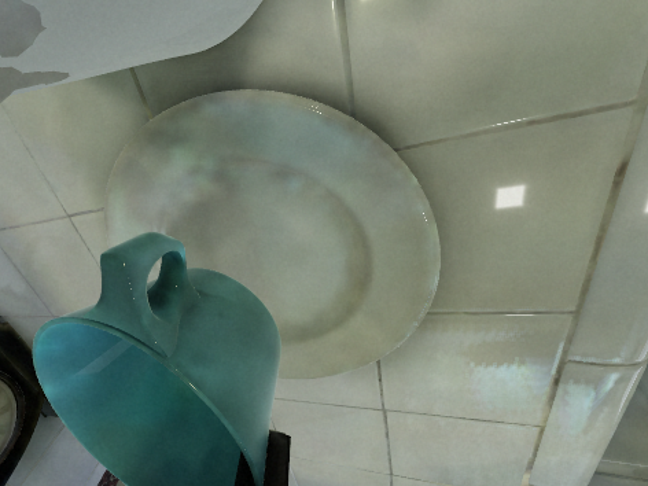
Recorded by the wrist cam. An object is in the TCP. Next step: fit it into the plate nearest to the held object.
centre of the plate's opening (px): [249, 276]
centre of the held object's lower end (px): [218, 325]
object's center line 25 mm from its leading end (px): [191, 359]
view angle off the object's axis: 49°
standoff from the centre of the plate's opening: 55.1 mm
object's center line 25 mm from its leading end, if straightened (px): [199, 364]
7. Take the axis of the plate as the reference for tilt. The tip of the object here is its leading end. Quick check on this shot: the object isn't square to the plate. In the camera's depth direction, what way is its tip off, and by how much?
Away from the camera, 2°
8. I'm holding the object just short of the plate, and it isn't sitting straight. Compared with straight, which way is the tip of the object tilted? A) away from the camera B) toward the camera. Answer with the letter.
A
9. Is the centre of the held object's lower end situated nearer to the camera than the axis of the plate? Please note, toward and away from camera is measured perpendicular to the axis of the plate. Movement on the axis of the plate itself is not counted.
yes
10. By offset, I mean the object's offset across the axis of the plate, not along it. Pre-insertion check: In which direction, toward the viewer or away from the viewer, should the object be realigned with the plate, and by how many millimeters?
Away from the viewer, 9.1 mm
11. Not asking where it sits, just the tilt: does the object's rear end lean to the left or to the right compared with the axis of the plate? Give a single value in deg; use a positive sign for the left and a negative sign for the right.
+9
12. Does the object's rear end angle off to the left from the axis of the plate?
yes
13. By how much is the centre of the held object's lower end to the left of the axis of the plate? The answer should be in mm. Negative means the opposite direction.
+4.5
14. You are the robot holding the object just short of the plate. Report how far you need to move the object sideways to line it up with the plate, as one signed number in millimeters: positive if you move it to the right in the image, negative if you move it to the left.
+4.5 mm
